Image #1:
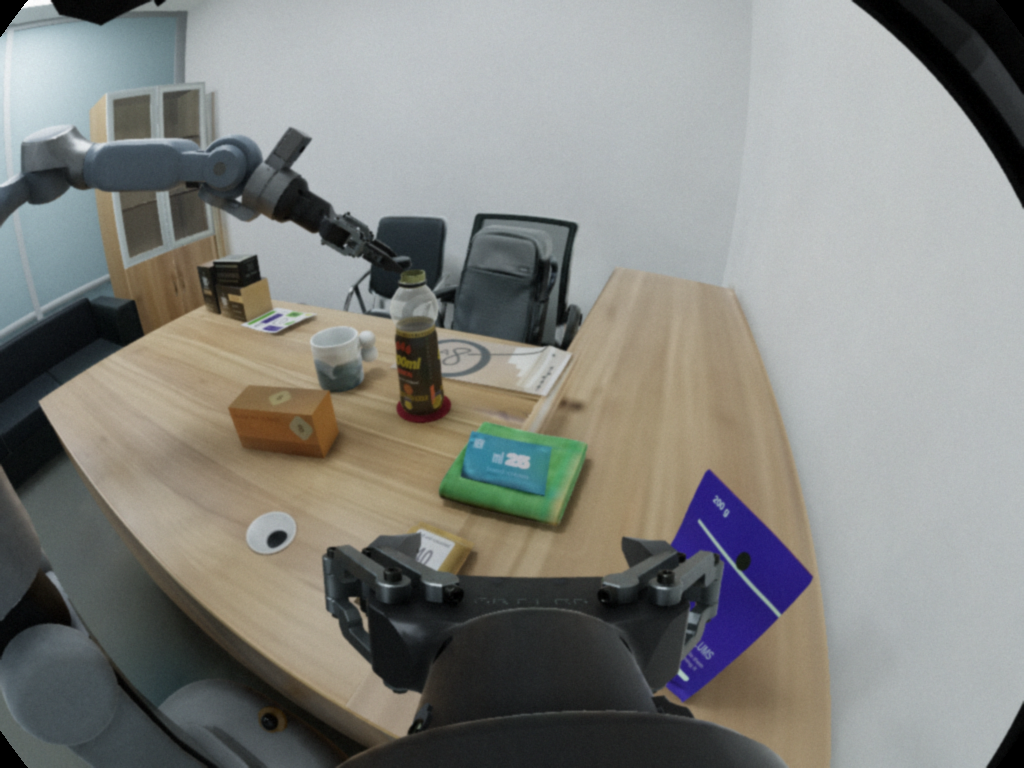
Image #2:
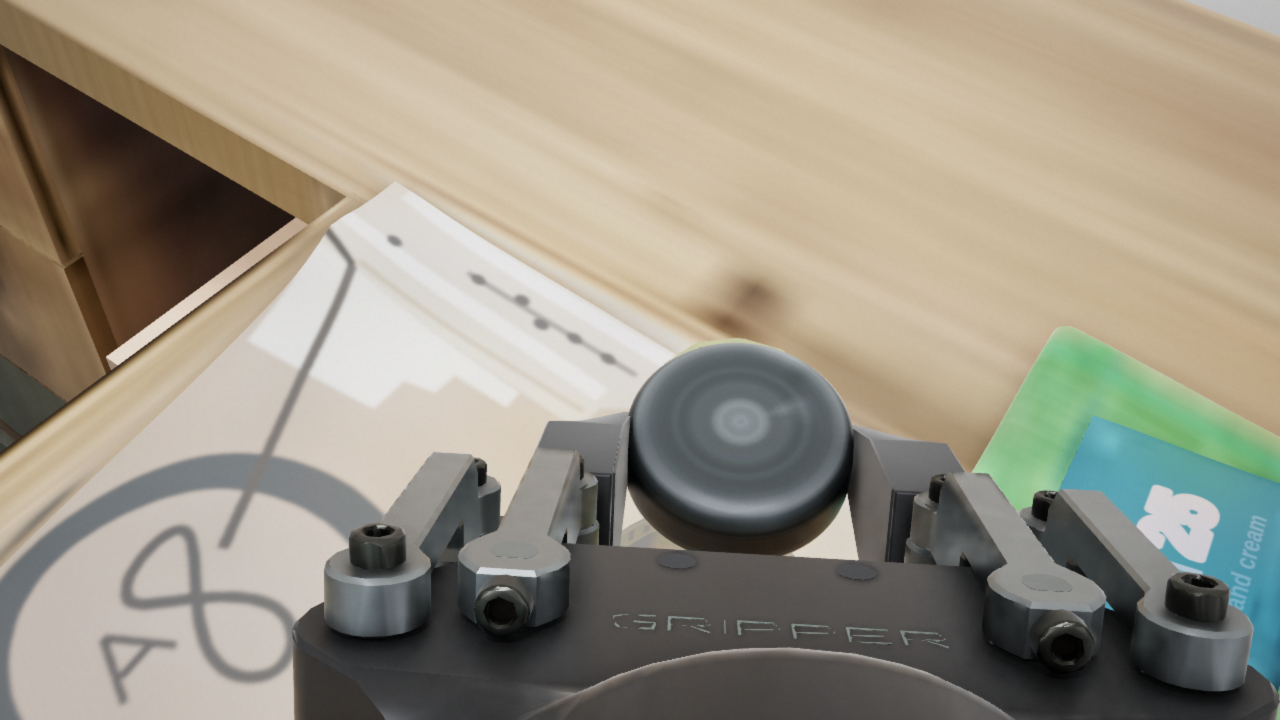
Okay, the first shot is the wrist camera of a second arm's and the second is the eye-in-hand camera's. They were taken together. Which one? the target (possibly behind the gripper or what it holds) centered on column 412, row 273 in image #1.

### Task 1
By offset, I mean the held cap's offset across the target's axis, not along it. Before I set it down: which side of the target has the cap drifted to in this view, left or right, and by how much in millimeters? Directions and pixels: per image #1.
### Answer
Left, 22 millimeters

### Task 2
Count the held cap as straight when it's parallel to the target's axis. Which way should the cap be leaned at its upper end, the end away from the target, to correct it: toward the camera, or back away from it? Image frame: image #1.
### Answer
Toward the camera

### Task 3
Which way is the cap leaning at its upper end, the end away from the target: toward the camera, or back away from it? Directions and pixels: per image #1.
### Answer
Back away from it

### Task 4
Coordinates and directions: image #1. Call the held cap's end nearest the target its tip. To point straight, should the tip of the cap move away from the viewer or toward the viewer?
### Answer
away

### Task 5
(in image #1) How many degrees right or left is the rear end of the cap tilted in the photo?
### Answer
2.1° left.

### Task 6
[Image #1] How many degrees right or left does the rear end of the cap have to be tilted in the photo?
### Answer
2.1° right.
